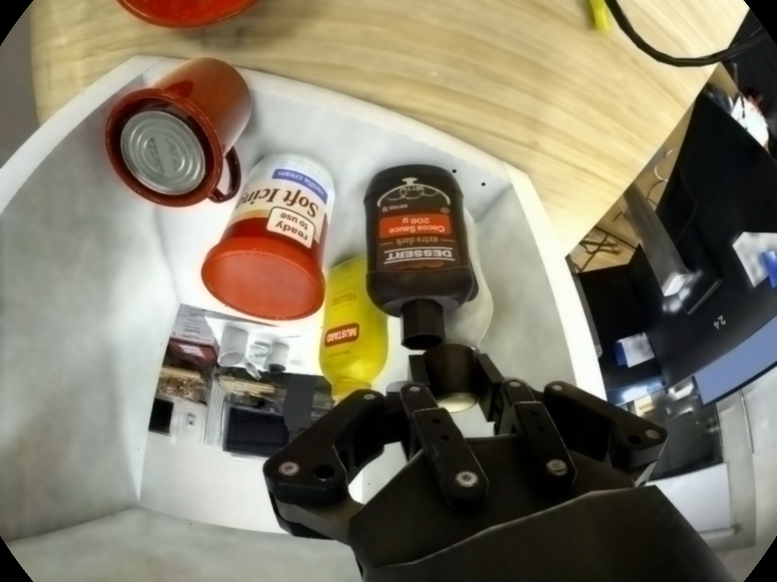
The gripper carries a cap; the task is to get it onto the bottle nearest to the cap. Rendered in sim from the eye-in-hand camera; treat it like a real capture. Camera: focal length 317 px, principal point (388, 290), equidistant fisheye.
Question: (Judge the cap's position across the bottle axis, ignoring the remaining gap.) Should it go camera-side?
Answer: No.

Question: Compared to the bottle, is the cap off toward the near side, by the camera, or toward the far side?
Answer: Toward the near side, 5 mm.

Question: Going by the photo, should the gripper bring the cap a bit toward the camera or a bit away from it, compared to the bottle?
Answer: A bit away from the camera, 5 mm.

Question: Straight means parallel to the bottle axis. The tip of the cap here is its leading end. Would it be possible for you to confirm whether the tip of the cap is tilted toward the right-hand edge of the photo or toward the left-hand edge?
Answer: It is tilted toward the left-hand edge.

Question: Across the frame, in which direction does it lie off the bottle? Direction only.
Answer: right

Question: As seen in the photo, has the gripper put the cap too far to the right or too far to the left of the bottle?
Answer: It has put it too far to the right.

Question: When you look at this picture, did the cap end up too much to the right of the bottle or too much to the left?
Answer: right

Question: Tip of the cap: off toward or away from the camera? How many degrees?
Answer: Away, 13°

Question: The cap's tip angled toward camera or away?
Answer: away
